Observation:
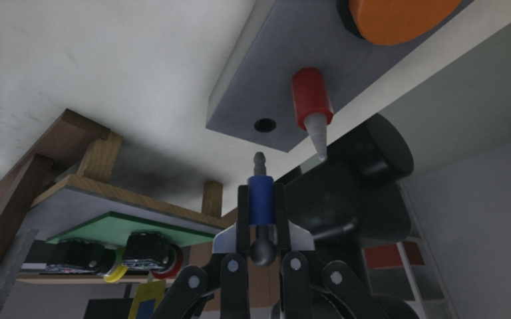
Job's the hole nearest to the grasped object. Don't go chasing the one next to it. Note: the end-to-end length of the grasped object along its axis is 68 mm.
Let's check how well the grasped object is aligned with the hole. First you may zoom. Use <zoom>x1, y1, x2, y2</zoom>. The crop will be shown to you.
<zoom>200, 110, 320, 230</zoom>
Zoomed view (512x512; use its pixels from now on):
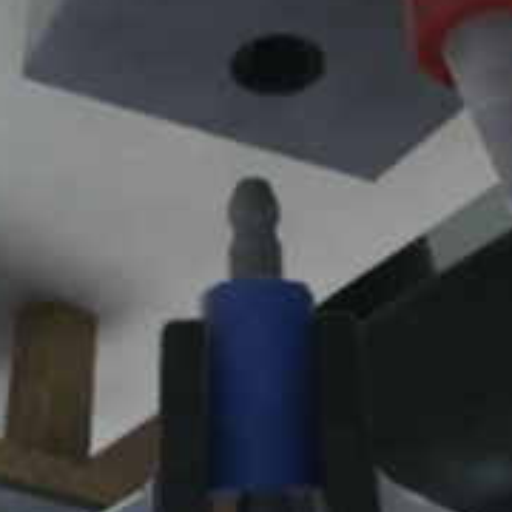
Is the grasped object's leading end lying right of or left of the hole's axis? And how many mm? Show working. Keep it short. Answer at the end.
Leading end at (252, 182), hole at (277, 66)
Gap along the axis ≈ 18.0 mm
Pushed straight in, it lands at (248, 89)
Its miss has a component of 30.2 px left
Scale that way ≈ 6.22 px/mm
Offset = 30.2 / 6.22 = 4.9 mm
So: left, 4.9 mm
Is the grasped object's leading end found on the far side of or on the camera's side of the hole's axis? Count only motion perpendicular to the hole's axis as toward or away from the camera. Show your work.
Leading end at (252, 182), hole at (277, 66)
Gap along the axis ≈ 18.0 mm
Pushed straight in, it lands at (248, 89)
Its miss has a component of 22.0 px away from the camera
Scale that way ≈ 3.94 px/mm
Offset = 22.0 / 3.94 = 5.6 mm
So: far side
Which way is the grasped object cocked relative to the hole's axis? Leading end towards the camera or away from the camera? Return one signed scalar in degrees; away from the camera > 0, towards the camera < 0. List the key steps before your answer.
Leading end at (252, 182)
30 mm back along its center line: (259, 375)
If it were straight, that would be at (260, 366)
The difference has a component of 11.4 px away from the camera
At about 2.65 px/mm, that's 11.4 / 2.65 = 4.3 mm
Its back end leans asin(4.3 / 30) = 8° that way, so its leading end points towards the camera
So: -8
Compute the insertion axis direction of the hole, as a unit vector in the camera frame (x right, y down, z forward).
[-0.03, -0.86, 0.52]
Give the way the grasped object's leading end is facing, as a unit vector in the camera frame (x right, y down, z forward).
[-0.03, -0.92, 0.39]
